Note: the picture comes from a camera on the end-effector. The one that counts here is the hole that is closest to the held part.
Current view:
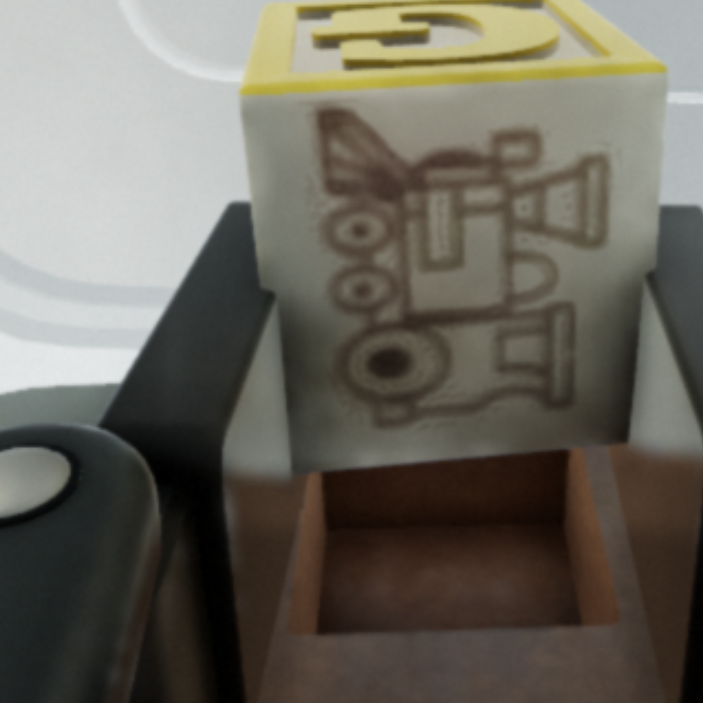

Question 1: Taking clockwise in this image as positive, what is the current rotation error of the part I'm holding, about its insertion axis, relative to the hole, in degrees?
-5°
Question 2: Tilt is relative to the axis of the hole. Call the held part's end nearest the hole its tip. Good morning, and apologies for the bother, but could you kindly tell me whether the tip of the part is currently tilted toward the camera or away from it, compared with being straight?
Toward
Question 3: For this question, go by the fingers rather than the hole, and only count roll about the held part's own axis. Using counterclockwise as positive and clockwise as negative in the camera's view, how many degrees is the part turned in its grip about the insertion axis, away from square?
+7°
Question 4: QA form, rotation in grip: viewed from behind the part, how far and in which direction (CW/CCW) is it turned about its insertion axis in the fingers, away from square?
7° CCW
